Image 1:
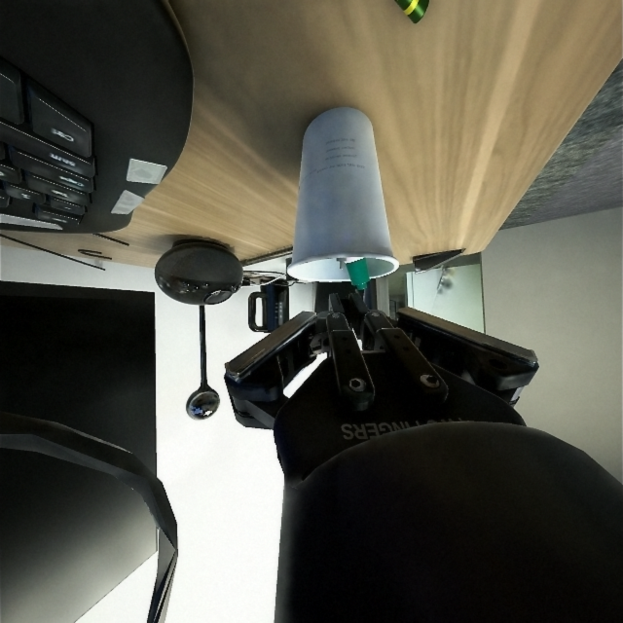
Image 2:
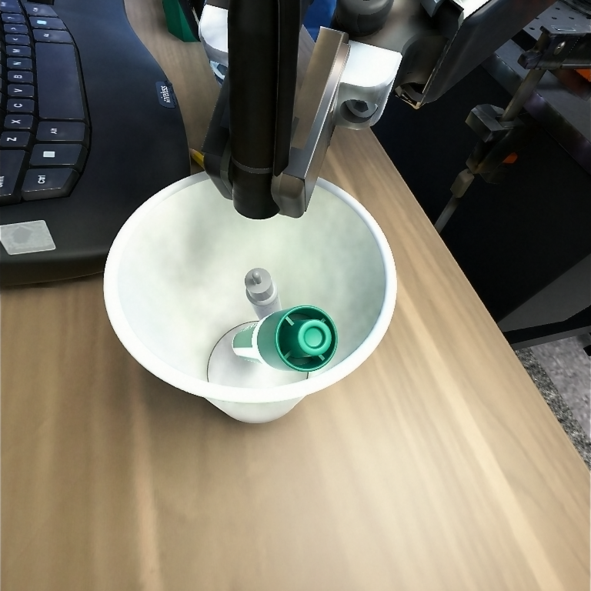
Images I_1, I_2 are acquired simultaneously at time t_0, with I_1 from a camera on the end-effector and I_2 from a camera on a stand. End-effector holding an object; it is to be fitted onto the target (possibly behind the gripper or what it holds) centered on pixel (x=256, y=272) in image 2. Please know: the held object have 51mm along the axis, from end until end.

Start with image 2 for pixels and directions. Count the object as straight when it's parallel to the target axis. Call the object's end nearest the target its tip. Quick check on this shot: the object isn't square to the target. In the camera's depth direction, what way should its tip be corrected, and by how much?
Away from the camera, 3°
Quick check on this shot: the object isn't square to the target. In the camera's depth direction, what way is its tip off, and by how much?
Toward the camera, 3°
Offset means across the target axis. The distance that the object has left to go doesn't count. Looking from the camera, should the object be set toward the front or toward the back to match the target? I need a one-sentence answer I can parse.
It should be set toward the front.
